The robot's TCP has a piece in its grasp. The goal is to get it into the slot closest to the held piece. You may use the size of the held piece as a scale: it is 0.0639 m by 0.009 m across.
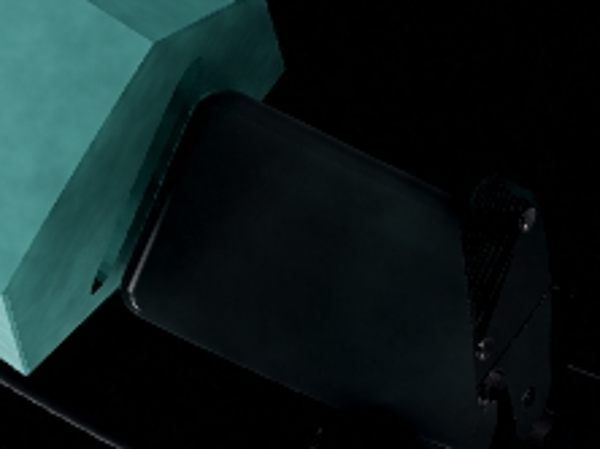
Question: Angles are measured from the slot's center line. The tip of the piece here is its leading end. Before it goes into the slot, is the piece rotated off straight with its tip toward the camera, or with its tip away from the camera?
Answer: It's rotated with its tip toward the camera.

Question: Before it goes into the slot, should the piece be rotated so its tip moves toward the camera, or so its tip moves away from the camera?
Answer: It should be rotated so its tip moves away from the camera.

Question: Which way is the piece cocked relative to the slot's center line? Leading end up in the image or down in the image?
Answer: down

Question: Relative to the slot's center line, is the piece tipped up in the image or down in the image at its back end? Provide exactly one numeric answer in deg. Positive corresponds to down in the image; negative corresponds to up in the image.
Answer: -7

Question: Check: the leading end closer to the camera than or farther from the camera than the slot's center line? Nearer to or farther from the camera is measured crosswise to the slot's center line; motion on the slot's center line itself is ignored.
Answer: farther

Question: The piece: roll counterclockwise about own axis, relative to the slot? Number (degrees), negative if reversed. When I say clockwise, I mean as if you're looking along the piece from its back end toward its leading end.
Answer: 0

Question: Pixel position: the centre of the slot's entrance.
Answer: [140, 185]

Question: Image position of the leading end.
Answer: [155, 197]

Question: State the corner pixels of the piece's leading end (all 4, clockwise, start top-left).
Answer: [204, 86], [122, 281], [113, 295], [195, 98]

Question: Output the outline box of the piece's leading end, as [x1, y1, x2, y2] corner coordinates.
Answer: [113, 86, 204, 295]

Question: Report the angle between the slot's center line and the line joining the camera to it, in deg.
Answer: 76 degrees

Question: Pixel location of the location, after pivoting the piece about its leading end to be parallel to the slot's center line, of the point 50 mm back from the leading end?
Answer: [348, 319]

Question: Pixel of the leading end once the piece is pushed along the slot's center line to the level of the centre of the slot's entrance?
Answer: [146, 191]
